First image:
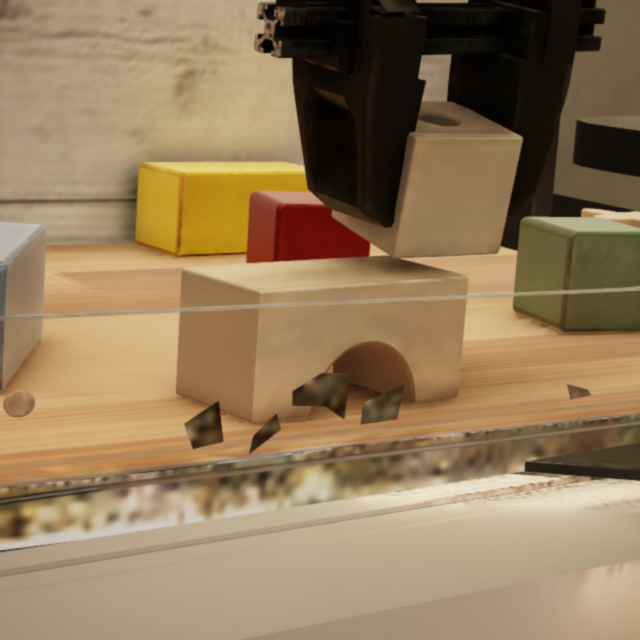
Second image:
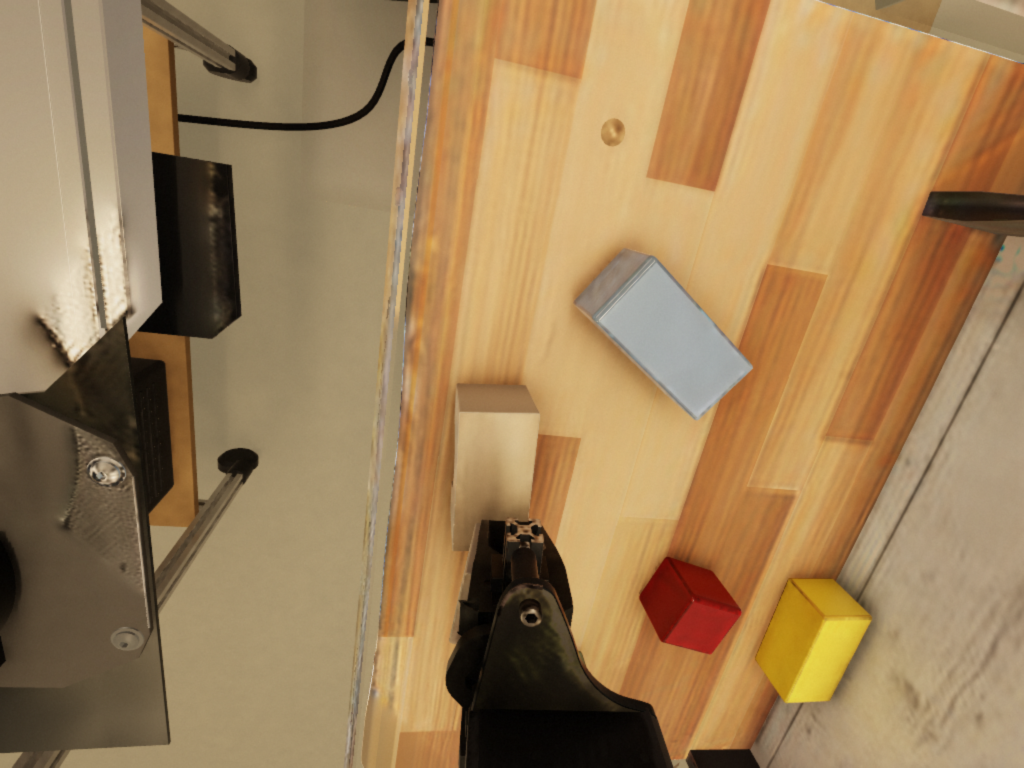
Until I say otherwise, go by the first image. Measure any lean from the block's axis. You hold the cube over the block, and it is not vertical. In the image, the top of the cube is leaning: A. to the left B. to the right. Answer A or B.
B
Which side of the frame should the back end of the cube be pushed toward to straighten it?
Left
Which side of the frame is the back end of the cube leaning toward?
Right
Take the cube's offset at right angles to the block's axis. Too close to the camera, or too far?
Too far.
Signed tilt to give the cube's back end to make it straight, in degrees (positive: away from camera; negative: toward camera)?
+10°
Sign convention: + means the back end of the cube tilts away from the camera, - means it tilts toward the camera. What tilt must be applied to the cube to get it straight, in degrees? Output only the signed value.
+10
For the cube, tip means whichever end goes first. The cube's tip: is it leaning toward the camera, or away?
away
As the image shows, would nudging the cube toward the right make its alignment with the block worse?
Yes
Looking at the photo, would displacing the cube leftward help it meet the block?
Yes
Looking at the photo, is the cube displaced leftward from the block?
No
